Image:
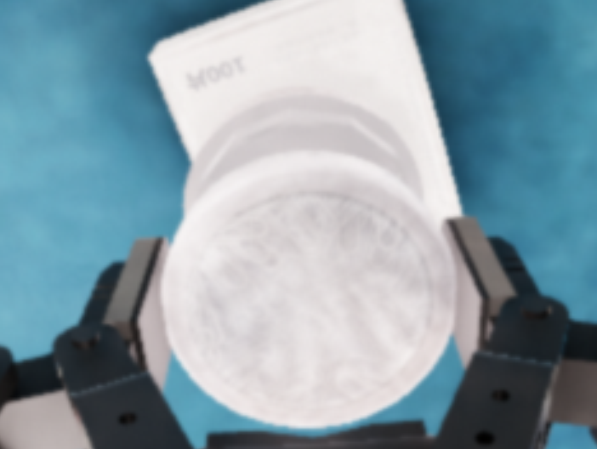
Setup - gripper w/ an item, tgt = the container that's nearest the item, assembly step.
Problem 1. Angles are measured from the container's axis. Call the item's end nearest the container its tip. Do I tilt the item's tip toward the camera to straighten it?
Yes.
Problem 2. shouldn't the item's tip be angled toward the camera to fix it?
yes
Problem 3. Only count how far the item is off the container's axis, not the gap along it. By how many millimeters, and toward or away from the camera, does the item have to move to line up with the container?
2.6 mm toward the camera.
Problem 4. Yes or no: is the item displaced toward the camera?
No
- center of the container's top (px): x=306, y=226
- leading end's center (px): x=308, y=288
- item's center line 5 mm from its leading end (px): x=309, y=298
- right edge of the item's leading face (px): x=449, y=273
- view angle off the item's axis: 26.3 deg
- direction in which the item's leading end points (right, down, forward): [0.03, -0.36, 0.93]
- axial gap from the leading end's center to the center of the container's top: 25.5 mm
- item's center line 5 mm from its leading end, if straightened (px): x=310, y=300
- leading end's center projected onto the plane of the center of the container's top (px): x=303, y=235
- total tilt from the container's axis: 4.6 deg
